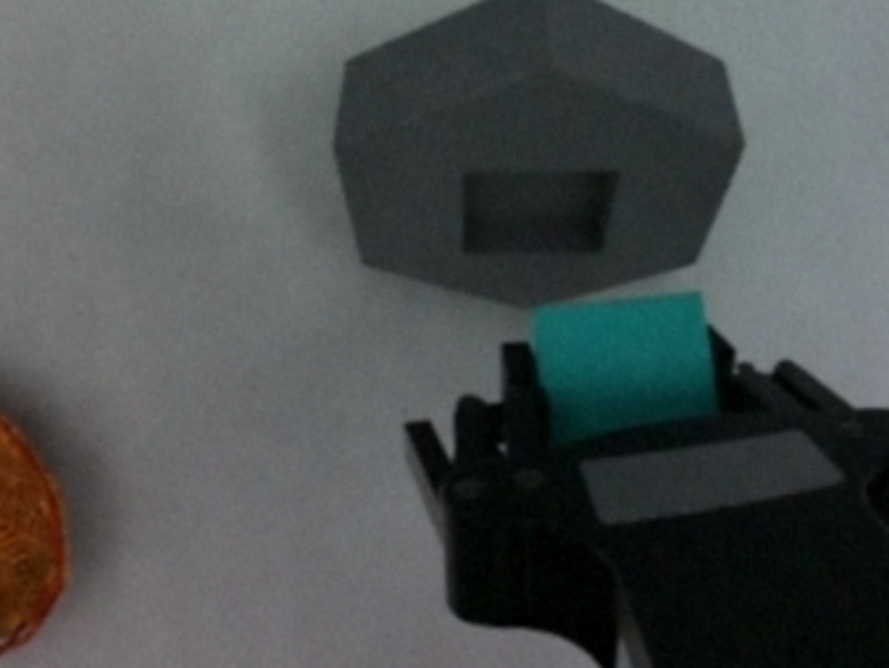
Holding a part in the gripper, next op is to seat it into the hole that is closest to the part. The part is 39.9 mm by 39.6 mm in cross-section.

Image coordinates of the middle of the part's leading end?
[609, 317]

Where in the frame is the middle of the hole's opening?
[536, 215]

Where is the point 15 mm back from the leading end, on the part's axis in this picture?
[615, 375]

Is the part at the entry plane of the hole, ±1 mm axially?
no

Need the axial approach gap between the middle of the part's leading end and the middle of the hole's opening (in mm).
30.9

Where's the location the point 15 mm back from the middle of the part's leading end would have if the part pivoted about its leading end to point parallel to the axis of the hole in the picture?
[613, 372]

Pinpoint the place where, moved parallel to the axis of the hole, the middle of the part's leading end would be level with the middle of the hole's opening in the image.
[600, 216]

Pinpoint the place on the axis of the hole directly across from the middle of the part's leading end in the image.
[539, 317]

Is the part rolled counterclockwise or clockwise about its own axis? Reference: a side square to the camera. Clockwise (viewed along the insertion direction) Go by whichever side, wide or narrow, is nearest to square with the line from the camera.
clockwise

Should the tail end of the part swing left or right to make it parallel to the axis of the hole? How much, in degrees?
2° left

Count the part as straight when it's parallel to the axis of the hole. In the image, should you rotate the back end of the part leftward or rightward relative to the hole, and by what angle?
Leftward, 2°

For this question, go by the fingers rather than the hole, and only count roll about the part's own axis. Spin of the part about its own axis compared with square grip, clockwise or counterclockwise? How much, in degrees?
5° counterclockwise

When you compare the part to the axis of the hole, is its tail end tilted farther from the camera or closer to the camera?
farther

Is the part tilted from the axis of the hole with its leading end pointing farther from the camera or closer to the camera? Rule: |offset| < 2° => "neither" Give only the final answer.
closer
